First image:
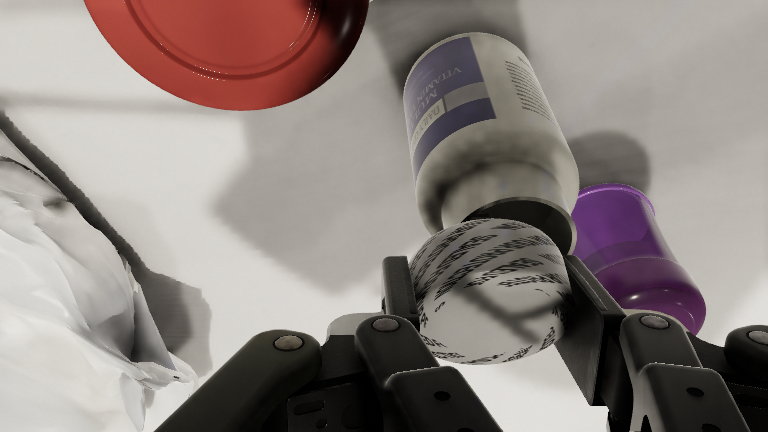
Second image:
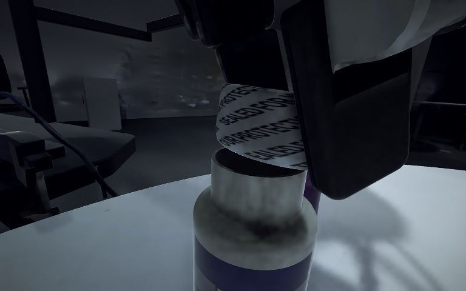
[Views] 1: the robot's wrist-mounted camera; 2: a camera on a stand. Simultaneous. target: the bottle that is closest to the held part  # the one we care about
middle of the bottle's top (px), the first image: (512, 246)
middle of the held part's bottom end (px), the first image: (482, 269)
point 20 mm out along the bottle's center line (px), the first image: (528, 304)
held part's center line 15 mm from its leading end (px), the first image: (490, 318)
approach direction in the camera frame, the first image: [-0.04, -0.65, 0.76]
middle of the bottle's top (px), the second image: (258, 157)
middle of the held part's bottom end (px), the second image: (277, 146)
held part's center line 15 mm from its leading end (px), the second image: (288, 97)
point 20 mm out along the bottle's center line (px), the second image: (263, 99)
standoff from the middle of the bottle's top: 6.5 mm
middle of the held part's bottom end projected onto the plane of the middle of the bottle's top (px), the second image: (275, 165)
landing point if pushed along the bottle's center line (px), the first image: (478, 252)
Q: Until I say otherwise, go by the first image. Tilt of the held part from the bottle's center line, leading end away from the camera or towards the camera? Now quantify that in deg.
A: towards, 5.4°
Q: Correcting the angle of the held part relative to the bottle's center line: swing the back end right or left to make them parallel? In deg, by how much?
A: right, 2.7°
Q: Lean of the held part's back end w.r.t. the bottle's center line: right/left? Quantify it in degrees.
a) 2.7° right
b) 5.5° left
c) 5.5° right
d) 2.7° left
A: d
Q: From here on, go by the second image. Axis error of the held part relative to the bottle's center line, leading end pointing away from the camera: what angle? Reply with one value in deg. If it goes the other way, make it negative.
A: -2.1
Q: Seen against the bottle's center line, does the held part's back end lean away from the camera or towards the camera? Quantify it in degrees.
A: away, 2.1°
